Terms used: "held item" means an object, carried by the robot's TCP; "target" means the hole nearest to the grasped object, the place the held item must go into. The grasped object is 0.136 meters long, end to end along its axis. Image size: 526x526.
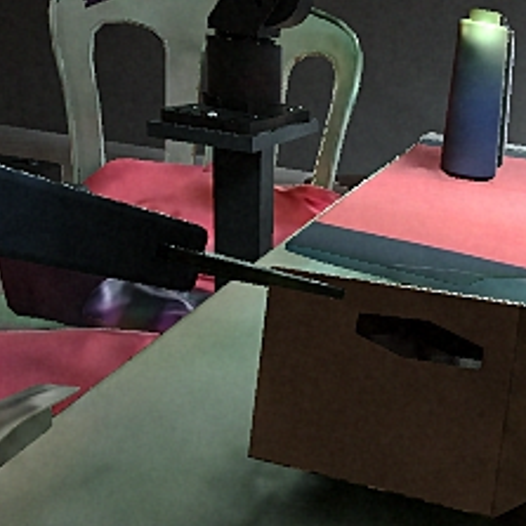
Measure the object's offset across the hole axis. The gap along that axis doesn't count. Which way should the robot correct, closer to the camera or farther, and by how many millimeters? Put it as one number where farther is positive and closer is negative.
-1.4 mm
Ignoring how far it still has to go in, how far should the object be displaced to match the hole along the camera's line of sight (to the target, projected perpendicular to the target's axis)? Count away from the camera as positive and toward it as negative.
-1.4 mm
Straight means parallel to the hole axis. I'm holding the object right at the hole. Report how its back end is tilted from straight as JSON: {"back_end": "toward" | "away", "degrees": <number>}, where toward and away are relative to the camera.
{"back_end": "away", "degrees": 4}
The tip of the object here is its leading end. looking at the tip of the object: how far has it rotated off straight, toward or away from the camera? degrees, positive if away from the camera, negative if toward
-4°
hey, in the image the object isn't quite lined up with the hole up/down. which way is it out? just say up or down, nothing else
up
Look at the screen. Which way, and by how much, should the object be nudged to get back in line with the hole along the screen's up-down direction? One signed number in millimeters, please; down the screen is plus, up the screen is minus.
+7.2 mm
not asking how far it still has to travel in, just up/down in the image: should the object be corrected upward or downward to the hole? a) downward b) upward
a
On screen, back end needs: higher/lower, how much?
Lower, 5°
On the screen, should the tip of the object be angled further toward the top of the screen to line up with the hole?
Yes
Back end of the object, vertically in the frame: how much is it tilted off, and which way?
5°, up
